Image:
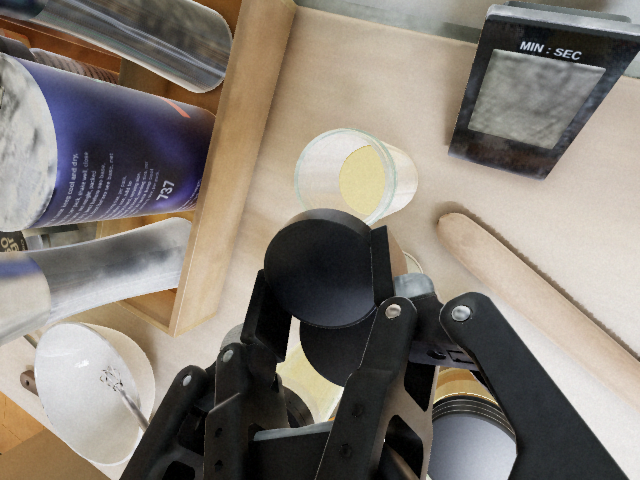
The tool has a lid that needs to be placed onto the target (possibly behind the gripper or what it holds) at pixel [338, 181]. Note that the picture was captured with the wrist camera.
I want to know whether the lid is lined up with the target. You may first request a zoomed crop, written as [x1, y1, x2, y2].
[150, 90, 540, 480]
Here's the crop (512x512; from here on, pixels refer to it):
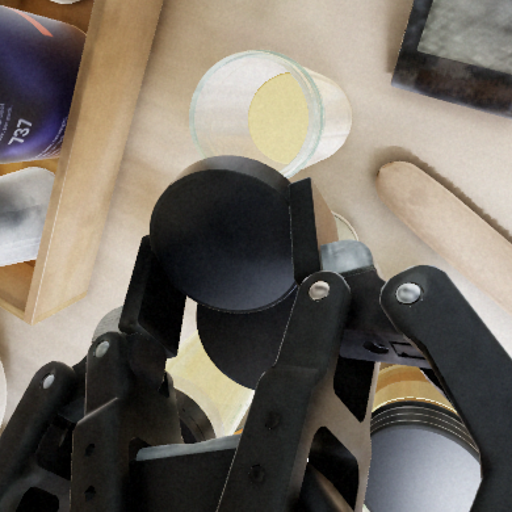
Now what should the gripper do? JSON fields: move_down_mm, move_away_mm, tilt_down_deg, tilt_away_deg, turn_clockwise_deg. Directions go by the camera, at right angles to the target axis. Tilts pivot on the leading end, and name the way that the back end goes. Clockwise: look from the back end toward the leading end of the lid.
{"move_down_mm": -33.3, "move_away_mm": -11.3, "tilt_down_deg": -16, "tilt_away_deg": 1, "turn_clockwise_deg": 0}
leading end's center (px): (234, 228)
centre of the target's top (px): (248, 119)
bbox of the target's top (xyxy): [187, 50, 313, 186]
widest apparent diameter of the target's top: 136 px
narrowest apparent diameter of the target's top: 125 px
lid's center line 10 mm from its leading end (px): (226, 243)
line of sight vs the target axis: 19°
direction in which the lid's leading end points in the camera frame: [0.25, -0.41, 0.88]
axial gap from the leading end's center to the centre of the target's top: 13.9 mm
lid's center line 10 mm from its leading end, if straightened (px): (223, 235)
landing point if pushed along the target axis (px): (248, 219)
